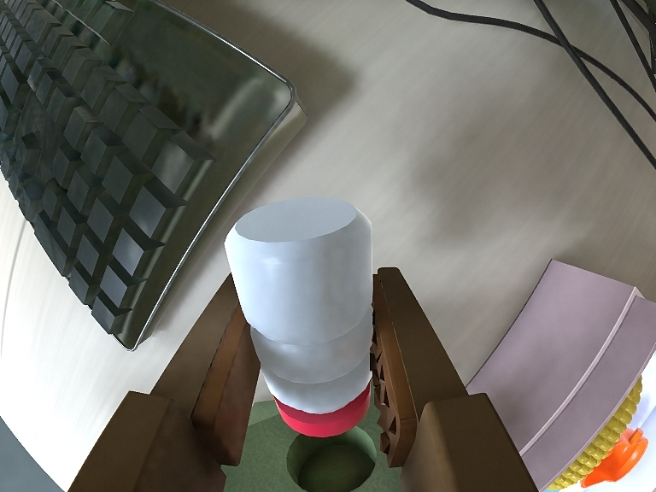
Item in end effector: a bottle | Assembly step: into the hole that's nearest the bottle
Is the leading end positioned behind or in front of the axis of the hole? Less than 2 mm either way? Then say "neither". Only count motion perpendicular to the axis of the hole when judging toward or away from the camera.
behind

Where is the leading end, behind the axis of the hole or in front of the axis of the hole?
behind

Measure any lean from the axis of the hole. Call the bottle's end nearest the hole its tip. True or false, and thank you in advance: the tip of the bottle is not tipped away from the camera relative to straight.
False

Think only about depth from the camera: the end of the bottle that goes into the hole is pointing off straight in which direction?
Away from the camera

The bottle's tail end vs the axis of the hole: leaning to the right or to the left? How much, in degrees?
2.4° right

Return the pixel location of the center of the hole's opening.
(330, 456)

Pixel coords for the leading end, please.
(324, 400)

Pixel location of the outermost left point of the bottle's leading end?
(278, 409)

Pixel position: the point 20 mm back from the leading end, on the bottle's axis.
(313, 338)

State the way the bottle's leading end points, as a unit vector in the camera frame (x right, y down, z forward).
[0.09, 0.90, 0.43]

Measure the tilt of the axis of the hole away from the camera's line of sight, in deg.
28.2

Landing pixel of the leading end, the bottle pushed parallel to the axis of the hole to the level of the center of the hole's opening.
(334, 439)

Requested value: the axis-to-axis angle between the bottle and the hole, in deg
3.9
